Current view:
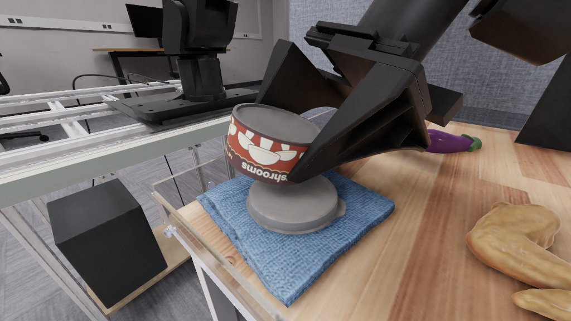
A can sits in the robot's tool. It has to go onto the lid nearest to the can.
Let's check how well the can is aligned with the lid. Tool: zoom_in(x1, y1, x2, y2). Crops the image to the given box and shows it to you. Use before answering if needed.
zoom_in(200, 100, 400, 300)
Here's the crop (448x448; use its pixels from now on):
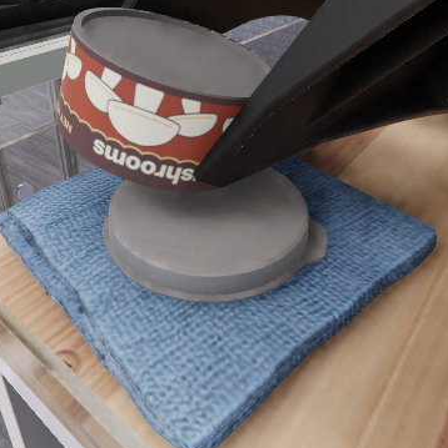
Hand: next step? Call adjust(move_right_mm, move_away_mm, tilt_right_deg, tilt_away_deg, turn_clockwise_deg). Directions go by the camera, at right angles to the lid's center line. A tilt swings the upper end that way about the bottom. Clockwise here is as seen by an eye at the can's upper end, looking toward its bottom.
adjust(16.6, -18.7, -17, 0, 0)
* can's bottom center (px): (155,130)
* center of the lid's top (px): (207,201)
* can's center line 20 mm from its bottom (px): (172,77)
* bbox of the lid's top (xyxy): [108, 150, 309, 274]
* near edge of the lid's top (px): (215,275)
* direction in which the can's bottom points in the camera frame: [-0.29, 0.84, 0.45]
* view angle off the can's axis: 62.2°
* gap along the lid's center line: 16 mm
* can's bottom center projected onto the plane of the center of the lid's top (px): (157,169)
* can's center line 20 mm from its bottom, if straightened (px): (153,74)
